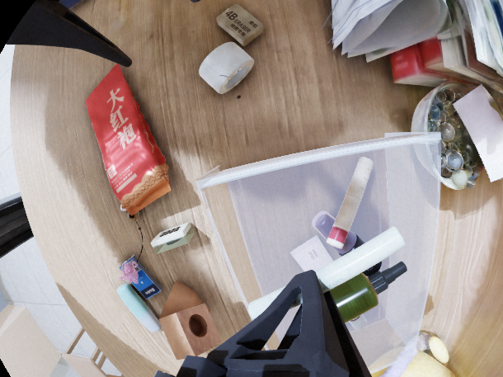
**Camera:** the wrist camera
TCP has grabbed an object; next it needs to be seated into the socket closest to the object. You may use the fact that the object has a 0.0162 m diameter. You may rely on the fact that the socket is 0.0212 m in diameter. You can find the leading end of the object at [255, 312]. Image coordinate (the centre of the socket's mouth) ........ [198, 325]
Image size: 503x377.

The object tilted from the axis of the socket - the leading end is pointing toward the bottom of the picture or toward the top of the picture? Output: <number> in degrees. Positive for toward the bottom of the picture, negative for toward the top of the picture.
3

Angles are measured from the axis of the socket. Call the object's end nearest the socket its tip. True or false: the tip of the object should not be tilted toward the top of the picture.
False

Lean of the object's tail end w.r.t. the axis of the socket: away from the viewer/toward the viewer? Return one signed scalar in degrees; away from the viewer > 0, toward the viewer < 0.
1

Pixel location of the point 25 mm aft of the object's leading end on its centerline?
[283, 299]

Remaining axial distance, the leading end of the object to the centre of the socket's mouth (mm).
62.6 mm

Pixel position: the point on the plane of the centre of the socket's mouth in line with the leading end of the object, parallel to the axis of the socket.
[200, 329]
